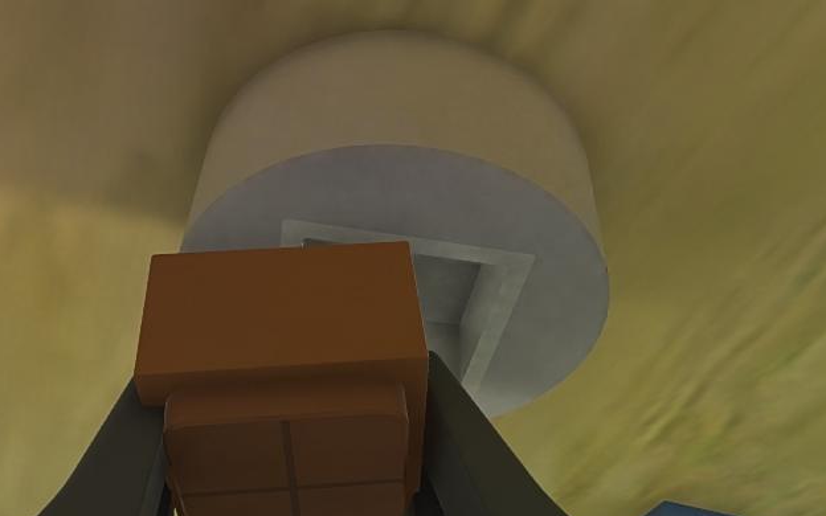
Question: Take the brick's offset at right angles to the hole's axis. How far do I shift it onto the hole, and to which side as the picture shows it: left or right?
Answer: 14.8 mm to the right
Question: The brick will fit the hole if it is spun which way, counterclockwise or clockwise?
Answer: clockwise
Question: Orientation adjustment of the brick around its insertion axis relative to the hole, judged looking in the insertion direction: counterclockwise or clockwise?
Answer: clockwise
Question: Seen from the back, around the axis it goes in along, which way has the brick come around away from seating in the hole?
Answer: Counterclockwise
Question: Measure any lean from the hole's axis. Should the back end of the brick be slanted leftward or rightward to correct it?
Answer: It should be slanted leftward.
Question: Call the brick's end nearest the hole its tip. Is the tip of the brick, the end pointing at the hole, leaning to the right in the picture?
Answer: No
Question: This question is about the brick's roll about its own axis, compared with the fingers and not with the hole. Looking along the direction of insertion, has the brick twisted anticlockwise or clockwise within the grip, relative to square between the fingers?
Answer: anticlockwise
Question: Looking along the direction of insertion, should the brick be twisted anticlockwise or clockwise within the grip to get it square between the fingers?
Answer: clockwise
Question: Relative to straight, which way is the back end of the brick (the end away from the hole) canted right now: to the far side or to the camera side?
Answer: Camera side
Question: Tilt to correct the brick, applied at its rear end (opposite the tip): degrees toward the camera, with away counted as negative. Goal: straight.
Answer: -5°
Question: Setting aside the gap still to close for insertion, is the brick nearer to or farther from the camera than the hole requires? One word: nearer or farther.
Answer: nearer
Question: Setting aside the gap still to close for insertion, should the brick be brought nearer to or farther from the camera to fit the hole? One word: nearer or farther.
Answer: farther
